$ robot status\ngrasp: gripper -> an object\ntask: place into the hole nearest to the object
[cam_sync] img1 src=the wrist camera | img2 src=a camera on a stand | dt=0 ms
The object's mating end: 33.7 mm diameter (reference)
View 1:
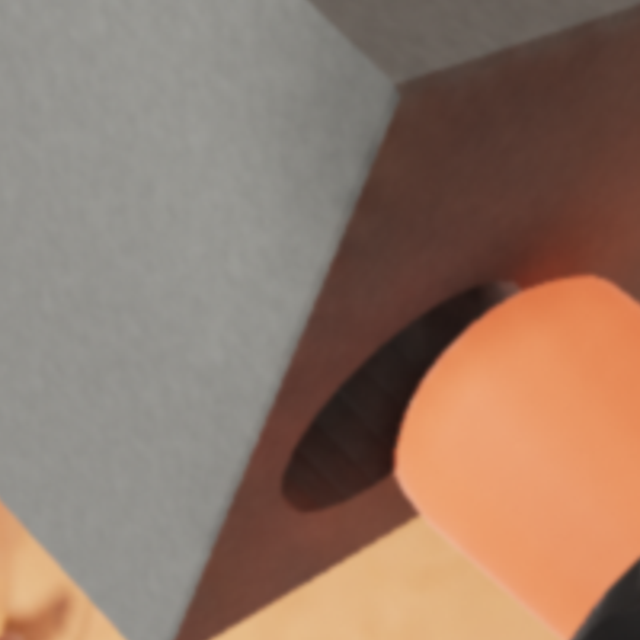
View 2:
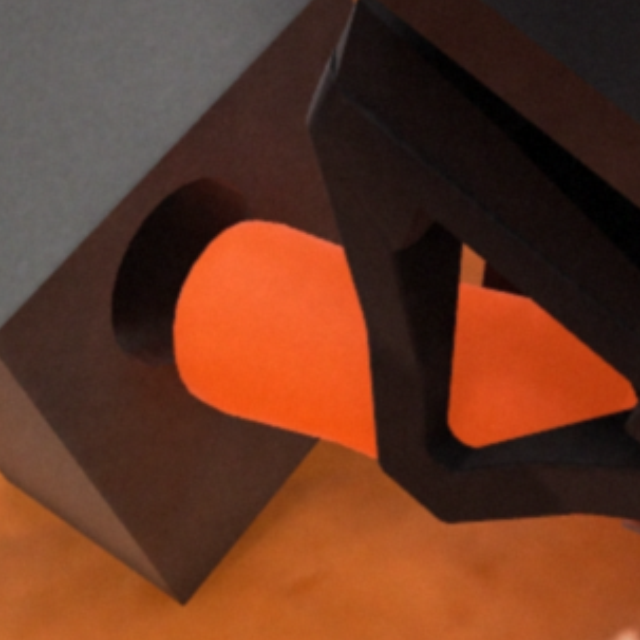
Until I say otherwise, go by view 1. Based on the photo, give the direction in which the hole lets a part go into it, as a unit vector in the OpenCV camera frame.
[-0.71, -0.68, 0.19]

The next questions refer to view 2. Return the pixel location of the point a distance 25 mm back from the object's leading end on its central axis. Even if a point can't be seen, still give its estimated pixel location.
(343,347)

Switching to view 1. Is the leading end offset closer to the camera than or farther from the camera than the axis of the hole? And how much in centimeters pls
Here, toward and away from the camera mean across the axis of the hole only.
0.53 cm farther

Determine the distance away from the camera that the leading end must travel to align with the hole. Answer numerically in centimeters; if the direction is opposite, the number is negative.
-0.53

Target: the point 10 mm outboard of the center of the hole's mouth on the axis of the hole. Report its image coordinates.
(468,460)

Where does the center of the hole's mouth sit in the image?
(407,398)

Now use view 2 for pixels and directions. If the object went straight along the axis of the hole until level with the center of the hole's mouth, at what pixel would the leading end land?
(210,301)

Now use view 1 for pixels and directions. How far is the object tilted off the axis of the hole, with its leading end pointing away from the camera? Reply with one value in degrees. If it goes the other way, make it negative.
+9

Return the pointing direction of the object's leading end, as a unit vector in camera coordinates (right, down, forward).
[-0.69, -0.63, 0.34]

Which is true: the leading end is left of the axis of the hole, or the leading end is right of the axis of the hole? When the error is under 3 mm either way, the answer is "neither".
right

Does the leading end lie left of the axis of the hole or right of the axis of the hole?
right

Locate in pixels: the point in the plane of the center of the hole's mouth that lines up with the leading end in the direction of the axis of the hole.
(476,354)

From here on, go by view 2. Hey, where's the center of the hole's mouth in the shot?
(186,274)

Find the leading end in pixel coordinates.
(227,310)

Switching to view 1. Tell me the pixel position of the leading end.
(500,378)

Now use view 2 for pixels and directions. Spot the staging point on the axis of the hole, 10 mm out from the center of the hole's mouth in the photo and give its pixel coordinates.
(229,297)

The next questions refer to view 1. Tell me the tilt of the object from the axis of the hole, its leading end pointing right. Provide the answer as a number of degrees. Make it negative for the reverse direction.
0
